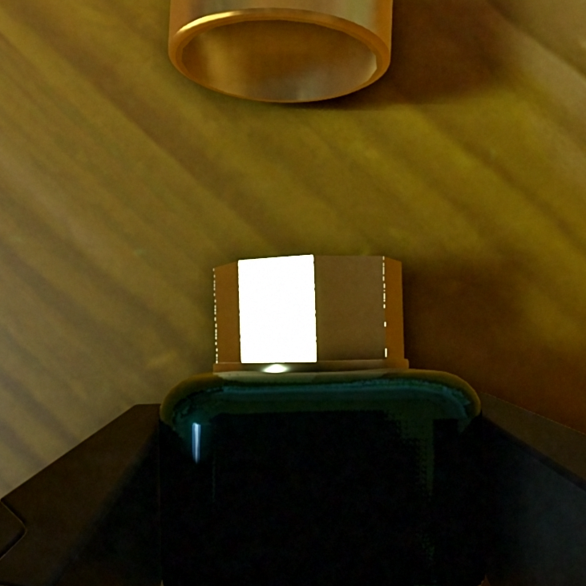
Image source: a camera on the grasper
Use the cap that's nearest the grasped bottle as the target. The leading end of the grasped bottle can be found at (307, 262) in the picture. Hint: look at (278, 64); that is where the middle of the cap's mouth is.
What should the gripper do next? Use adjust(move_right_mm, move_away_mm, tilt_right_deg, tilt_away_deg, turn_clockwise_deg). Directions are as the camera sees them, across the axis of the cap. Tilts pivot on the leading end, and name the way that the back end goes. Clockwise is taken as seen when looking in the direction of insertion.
adjust(-5.1, -0.2, -4, -2, 0)
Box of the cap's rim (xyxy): [181, 20, 375, 100]
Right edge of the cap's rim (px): (377, 68)
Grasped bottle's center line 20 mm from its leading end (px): (310, 408)
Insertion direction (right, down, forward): [0.04, -1.00, 0.05]
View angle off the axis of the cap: 67°
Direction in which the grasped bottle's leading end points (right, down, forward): [-0.02, -1.00, 0.01]
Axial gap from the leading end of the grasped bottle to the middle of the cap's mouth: 27.3 mm
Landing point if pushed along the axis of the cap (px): (315, 66)
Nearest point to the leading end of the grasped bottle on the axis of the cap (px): (270, 260)
